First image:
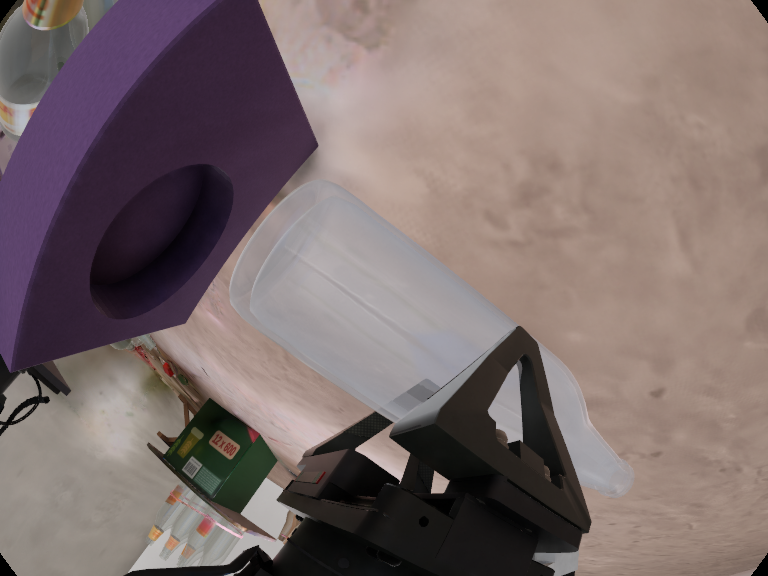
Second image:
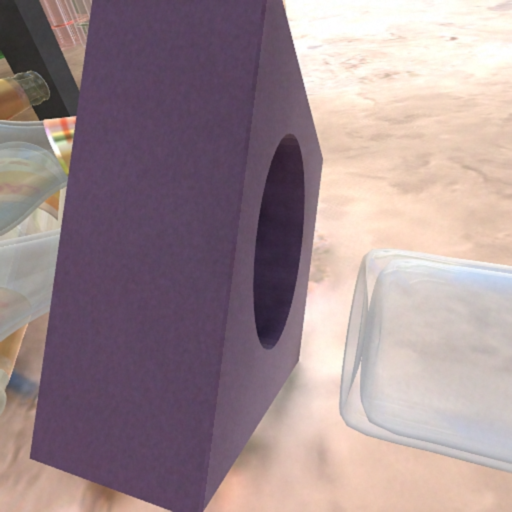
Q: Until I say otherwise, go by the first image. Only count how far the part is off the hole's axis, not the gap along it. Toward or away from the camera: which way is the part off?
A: Away from the camera

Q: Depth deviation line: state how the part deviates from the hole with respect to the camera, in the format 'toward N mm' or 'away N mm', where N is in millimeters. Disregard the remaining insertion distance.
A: away 24 mm

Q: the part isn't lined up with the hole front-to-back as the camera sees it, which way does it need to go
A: forward, toward the camera

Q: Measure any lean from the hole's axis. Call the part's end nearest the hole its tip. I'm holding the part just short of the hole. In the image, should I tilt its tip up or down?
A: Up

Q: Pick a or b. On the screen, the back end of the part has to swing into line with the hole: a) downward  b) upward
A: a

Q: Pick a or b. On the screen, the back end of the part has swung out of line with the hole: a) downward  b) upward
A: b

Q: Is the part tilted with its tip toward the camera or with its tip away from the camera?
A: It's tilted 2° with its tip toward the camera.

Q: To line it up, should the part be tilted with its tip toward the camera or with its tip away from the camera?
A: Tilt it 2° with its tip away from the camera.

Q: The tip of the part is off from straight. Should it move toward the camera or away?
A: away

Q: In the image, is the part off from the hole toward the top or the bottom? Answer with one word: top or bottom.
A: top

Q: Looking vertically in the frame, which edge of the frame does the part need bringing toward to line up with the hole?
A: The bottom edge
